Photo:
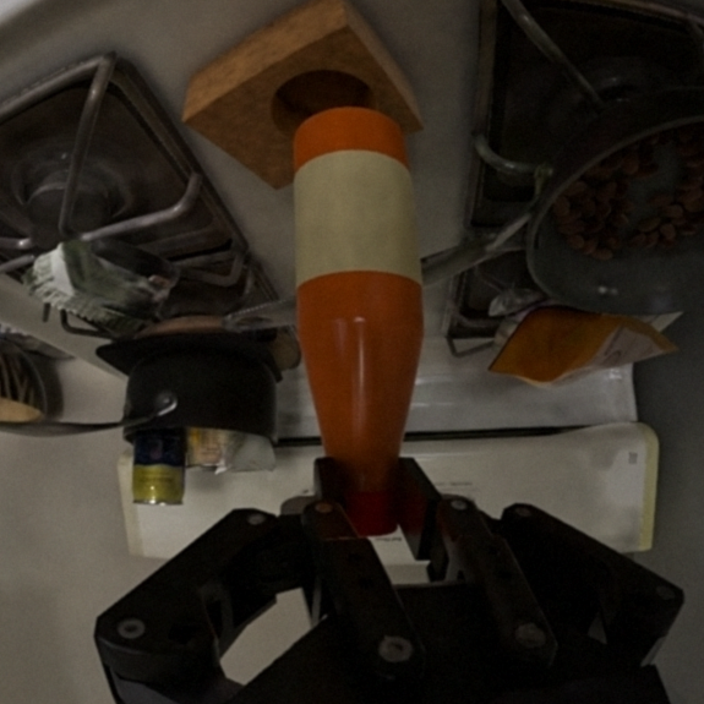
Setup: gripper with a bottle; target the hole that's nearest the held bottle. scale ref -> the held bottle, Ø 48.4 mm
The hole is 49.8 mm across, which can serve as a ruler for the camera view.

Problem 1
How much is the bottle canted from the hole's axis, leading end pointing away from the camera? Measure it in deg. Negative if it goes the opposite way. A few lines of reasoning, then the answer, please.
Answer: If it were straight, the bottle would be seen about 43° from end-on
It's seen about 52° from end-on
Its rear end leans 52 - 43 = 9° further from the camera, so its leading end points nearer to the camera
So: -9
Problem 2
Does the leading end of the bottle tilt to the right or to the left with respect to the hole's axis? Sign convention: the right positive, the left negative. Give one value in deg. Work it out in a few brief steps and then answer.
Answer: Leading end at (348, 137)
50 mm back along its center line: (356, 234)
If it were straight, that would be at (359, 223)
The difference has a component of 4.2 px to the left
At about 2.57 px/mm, that's 4.2 / 2.57 = 1.6 mm
Its rear end leans asin(1.6 / 50) = 2° that way, so its leading end points to the right
So: 2
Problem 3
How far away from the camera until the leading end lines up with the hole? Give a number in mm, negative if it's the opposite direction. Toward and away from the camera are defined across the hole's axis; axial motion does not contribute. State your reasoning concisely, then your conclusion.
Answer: Leading end at (348, 137), hole at (324, 110)
Gap along the axis ≈ 21.2 mm
Pushed straight in, it lands at (344, 108)
Its miss has a component of 0.5 px nearer to the camera
Scale that way ≈ 1.55 px/mm
Offset = 0.5 / 1.55 = 0.3 mm
So: 0.3
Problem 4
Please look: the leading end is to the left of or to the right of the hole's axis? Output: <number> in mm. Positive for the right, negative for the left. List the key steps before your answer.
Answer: Leading end at (348, 137), hole at (324, 110)
Gap along the axis ≈ 21.2 mm
Pushed straight in, it lands at (344, 108)
Its miss has a component of 20.0 px to the right
Scale that way ≈ 2.17 px/mm
Offset = 20.0 / 2.17 = 9.2 mm
So: 9.2
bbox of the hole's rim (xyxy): [269, 69, 378, 146]
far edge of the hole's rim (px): (330, 146)
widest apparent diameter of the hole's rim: 108 px
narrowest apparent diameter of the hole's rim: 77 px
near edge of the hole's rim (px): (317, 69)
